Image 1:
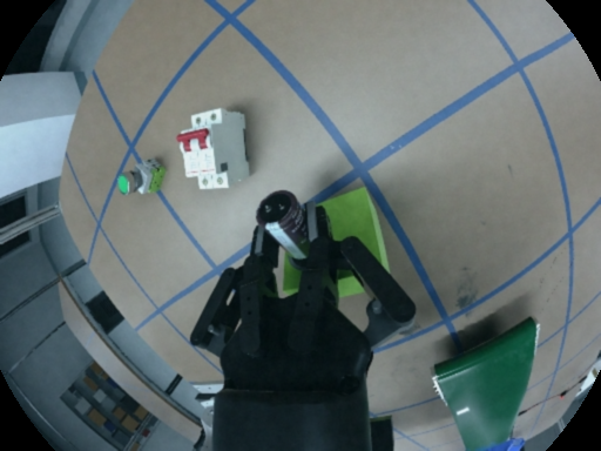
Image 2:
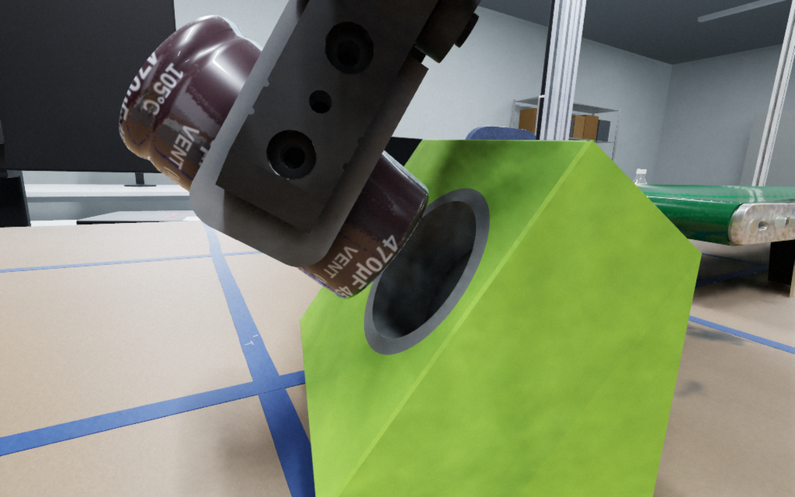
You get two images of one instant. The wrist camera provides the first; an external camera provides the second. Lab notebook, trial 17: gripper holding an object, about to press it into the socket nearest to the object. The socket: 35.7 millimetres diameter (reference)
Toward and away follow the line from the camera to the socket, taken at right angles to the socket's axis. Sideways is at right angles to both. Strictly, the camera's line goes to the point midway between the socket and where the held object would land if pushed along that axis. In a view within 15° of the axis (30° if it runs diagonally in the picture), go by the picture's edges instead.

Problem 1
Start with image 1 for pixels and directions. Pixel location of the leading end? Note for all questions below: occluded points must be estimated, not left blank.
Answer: [302, 242]

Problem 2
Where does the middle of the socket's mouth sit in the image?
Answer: [308, 247]

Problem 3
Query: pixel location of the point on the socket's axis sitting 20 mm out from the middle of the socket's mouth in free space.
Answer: [296, 236]

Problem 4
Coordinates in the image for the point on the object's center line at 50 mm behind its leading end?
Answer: [275, 207]

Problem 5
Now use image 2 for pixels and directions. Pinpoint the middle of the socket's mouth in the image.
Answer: [418, 266]

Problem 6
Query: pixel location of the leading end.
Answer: [385, 244]

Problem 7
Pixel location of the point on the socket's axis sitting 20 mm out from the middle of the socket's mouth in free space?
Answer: [347, 220]

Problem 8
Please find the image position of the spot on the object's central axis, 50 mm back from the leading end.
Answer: [181, 86]

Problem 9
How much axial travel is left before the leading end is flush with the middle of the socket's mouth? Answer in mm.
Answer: 9.9 mm

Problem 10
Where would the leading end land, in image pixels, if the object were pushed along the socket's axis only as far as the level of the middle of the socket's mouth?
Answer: [419, 265]

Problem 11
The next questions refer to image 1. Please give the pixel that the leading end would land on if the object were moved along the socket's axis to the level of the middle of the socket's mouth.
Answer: [308, 247]

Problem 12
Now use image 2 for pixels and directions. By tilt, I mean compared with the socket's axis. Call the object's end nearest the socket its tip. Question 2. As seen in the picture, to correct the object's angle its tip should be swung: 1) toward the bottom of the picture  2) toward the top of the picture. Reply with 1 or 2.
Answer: 2

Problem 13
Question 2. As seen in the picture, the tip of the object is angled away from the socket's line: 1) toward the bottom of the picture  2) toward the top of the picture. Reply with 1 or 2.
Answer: 1

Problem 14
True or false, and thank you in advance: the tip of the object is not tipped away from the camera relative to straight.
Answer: True

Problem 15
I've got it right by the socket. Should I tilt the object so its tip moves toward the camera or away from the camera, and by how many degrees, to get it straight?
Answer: Tip away from the camera, 8°

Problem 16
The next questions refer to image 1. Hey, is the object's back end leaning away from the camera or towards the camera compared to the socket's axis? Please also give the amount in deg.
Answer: Towards, 8°

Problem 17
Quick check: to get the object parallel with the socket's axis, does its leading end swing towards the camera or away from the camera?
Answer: Towards
